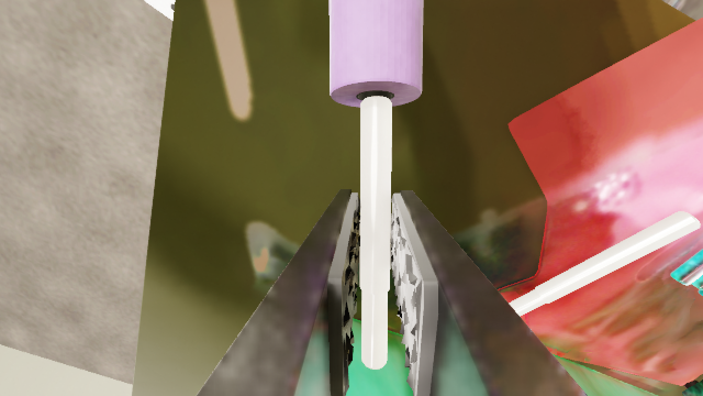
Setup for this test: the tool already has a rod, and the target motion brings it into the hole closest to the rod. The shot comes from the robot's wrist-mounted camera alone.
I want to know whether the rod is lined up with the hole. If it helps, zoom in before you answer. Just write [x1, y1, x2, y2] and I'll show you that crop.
[300, 40, 460, 200]
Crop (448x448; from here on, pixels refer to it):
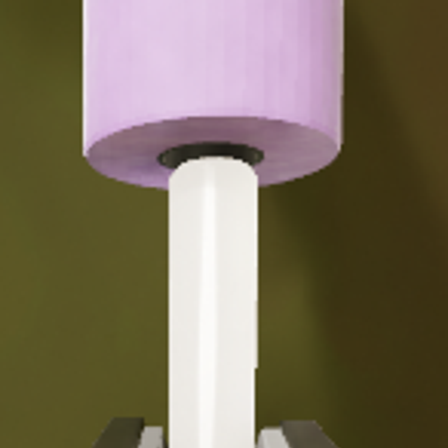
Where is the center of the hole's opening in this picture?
(210, 158)
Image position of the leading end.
(213, 168)
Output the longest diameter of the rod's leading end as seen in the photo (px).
88 px
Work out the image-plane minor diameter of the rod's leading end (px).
24 px
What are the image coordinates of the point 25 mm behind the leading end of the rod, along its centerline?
(211, 396)
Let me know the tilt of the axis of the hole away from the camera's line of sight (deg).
74 degrees
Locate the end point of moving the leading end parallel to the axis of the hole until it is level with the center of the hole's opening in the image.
(213, 154)
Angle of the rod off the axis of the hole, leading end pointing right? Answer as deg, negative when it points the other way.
0
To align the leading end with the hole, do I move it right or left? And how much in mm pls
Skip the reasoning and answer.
Left, 0.3 mm
